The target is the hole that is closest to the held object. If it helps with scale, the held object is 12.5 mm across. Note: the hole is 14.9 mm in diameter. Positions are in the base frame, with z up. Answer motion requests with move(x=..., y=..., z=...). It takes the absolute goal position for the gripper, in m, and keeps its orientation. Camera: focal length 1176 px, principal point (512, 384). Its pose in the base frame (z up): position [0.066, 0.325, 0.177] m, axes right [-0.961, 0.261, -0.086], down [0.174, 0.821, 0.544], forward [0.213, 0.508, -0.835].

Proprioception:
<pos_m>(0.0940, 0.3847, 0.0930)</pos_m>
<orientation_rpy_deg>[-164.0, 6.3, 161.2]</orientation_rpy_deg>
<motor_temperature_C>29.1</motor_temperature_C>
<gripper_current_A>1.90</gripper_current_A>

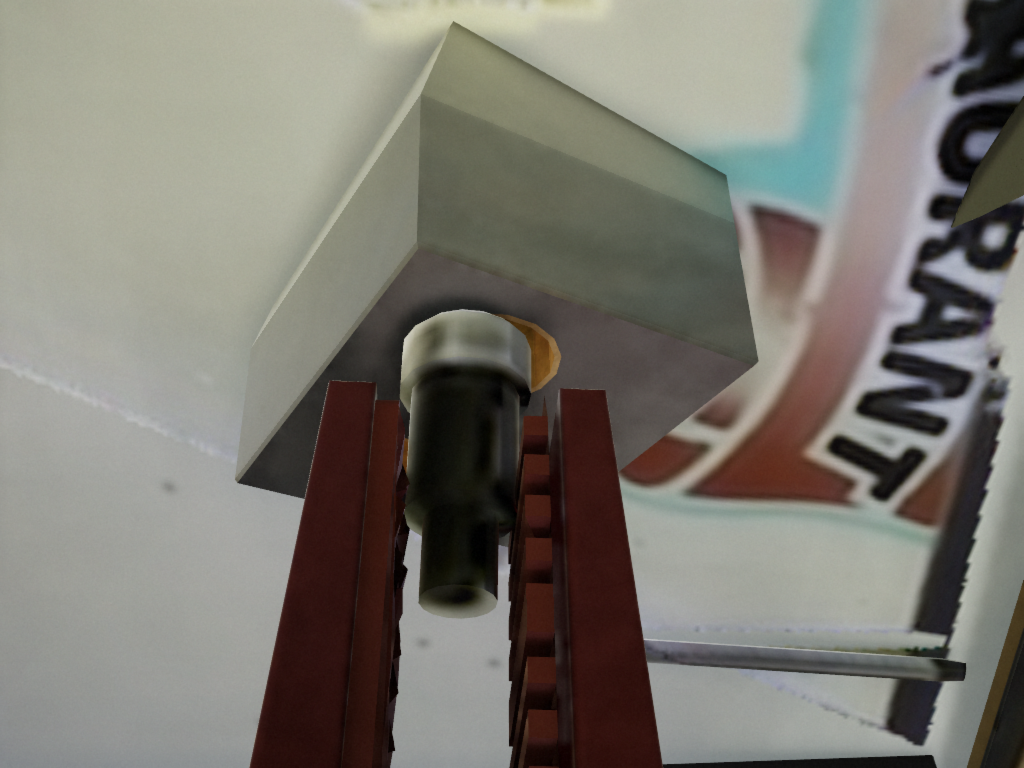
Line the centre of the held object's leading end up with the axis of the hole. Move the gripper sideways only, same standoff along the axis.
move(x=0.0946, y=0.3913, z=0.0901)
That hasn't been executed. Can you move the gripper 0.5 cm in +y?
move(x=0.0940, y=0.3897, z=0.0930)
